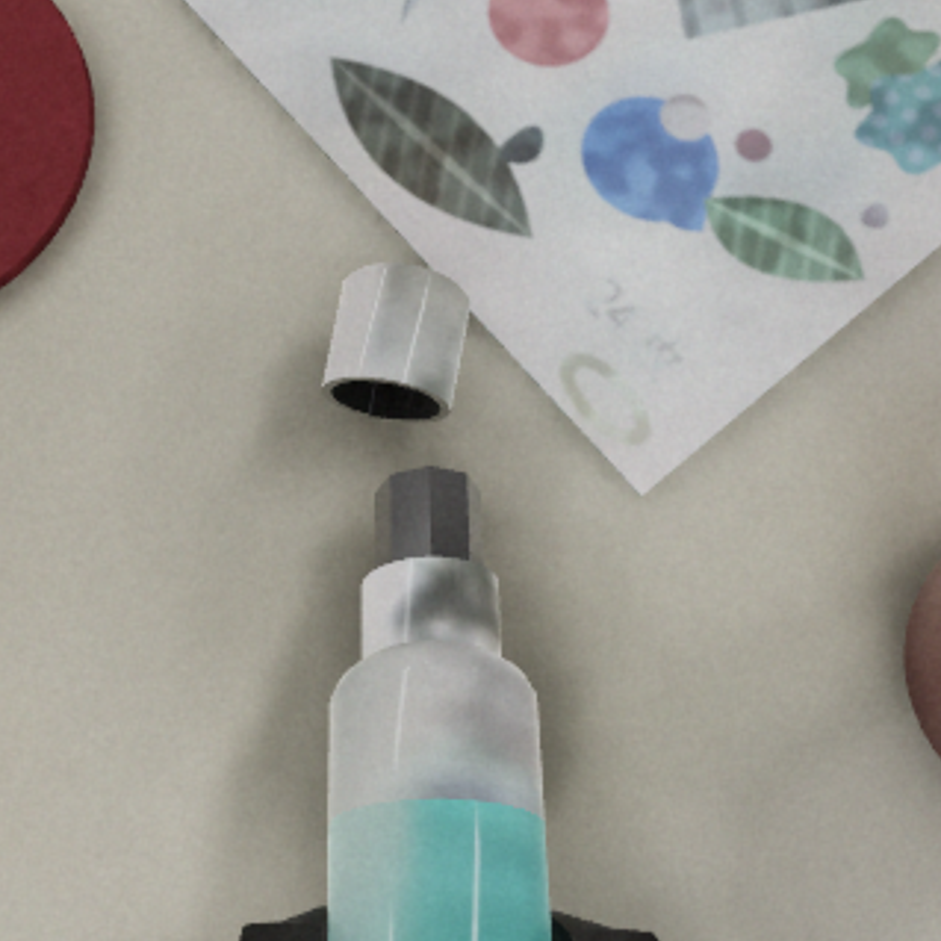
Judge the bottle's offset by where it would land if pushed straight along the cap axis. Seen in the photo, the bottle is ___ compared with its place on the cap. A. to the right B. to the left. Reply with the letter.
A

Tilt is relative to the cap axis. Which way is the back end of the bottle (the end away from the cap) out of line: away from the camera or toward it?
Toward it

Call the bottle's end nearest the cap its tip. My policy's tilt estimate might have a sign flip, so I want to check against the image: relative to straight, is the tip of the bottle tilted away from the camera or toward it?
The tip is tilted away from the camera.

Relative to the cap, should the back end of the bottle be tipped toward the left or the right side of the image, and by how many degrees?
Toward the left side, 10 degrees

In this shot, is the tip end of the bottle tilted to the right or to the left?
It's tilted to the left.

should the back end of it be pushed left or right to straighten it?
left
